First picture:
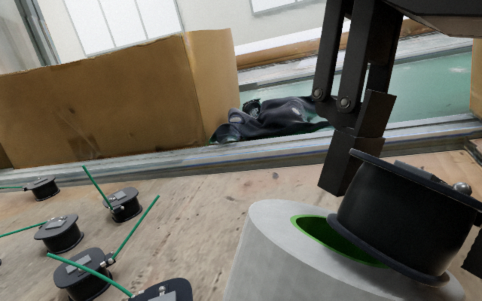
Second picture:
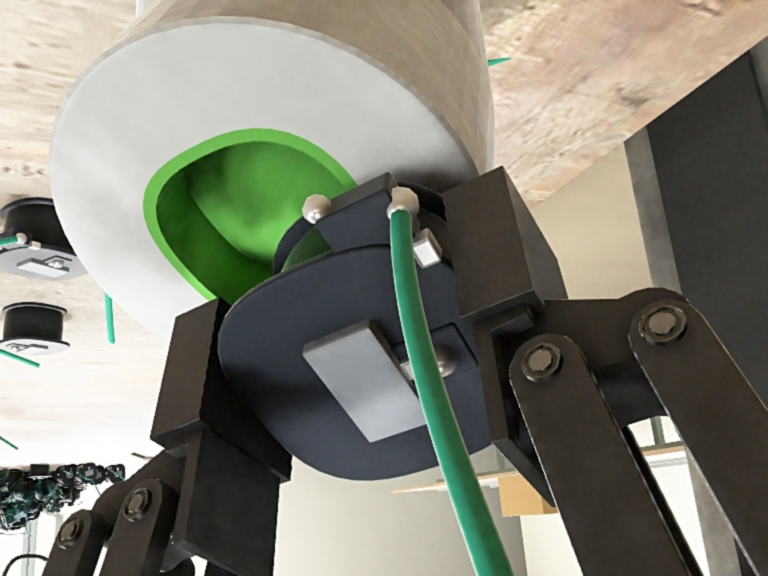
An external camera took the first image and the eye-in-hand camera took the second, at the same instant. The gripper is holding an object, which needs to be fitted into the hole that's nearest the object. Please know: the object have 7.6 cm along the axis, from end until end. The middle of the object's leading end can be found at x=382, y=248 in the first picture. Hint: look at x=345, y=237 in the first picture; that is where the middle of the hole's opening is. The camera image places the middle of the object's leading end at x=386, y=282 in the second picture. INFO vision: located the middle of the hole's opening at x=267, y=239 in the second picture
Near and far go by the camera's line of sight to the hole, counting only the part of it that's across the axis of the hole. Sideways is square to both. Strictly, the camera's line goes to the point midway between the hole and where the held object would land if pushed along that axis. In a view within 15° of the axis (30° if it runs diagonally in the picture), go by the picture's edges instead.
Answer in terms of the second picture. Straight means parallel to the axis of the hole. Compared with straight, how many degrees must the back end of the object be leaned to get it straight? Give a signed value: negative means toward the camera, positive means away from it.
+8.2°

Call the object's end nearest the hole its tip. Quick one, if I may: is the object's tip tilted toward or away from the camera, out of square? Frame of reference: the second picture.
Away
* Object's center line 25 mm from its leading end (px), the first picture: x=426, y=166
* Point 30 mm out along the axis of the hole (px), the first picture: x=373, y=153
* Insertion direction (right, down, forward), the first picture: [-0.27, 0.96, 0.11]
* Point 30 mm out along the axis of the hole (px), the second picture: x=208, y=387
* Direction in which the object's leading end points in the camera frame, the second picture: [0.09, -0.56, 0.82]
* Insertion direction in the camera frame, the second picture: [0.13, -0.67, 0.74]
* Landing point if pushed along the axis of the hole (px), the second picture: x=391, y=257
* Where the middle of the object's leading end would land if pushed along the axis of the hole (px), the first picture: x=375, y=267
